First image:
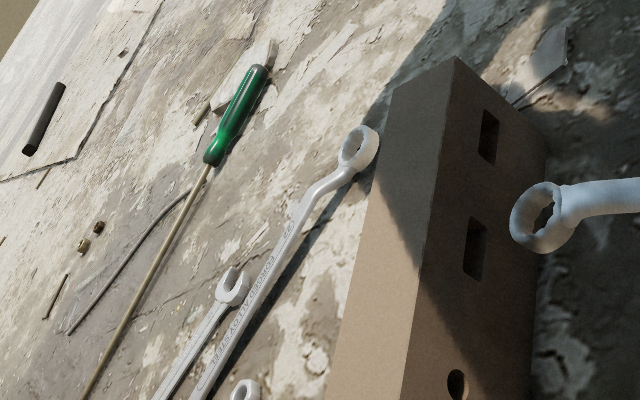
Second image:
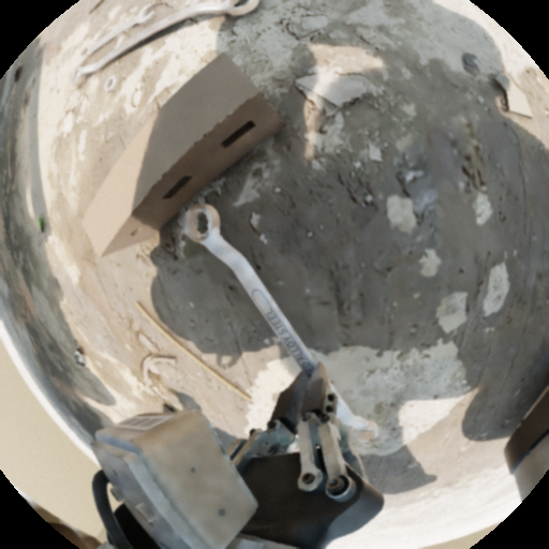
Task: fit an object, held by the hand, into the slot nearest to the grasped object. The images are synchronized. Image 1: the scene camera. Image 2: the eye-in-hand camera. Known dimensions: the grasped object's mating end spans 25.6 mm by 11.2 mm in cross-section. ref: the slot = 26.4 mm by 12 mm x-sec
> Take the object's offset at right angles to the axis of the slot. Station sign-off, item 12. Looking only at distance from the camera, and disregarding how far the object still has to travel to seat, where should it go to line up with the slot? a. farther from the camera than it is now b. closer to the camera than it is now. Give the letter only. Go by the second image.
a
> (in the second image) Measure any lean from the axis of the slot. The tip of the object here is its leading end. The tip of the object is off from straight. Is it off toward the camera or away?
away
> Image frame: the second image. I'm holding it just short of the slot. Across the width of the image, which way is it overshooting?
To the right.
